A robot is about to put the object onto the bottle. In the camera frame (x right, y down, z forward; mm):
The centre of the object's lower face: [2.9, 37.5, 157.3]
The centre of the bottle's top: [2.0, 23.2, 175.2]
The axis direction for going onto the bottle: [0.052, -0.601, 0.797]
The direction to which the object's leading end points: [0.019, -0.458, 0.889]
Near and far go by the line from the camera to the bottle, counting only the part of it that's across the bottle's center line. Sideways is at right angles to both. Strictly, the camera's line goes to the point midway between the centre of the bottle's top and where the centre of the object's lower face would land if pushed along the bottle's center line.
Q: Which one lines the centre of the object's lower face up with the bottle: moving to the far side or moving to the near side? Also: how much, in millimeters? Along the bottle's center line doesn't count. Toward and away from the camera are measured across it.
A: 0.5 mm to the near side

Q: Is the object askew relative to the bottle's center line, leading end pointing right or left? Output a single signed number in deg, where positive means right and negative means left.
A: -2

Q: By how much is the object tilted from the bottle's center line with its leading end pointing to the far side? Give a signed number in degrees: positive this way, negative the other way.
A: 10

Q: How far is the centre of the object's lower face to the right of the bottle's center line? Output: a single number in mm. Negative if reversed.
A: 2.1
